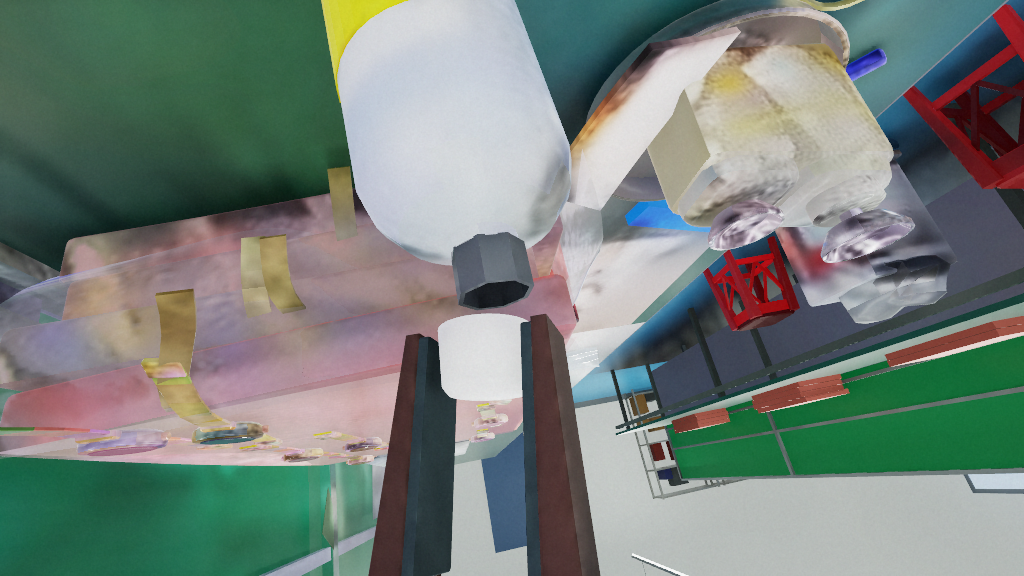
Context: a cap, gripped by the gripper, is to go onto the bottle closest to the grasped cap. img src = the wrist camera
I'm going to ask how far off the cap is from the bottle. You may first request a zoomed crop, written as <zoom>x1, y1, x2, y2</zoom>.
<zoom>370, 220, 570, 420</zoom>
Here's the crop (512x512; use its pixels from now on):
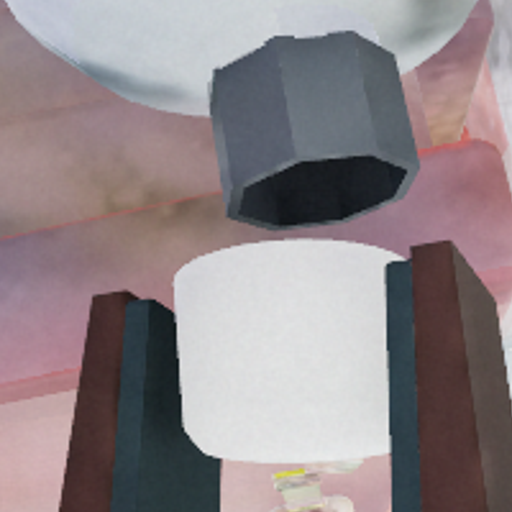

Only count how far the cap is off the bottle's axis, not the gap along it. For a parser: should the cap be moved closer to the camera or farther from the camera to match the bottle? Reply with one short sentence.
It should be moved closer to the camera.

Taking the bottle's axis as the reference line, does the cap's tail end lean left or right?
Left

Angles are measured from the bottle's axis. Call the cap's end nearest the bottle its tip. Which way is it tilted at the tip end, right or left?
right

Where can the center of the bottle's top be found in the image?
(321, 193)

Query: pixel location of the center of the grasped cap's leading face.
(295, 280)

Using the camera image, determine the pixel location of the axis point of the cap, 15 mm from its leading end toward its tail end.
(299, 408)

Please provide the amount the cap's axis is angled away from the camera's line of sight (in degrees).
72 degrees

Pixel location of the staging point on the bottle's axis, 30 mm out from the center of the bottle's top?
(370, 450)

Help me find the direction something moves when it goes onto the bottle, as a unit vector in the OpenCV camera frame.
[-0.19, -0.91, 0.38]

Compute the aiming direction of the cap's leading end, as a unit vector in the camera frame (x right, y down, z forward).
[-0.05, -0.92, 0.39]

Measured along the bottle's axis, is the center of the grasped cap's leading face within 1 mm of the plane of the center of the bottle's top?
No

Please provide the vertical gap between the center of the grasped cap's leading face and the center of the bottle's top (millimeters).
8 mm

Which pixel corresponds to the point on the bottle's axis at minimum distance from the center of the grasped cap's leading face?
(334, 261)
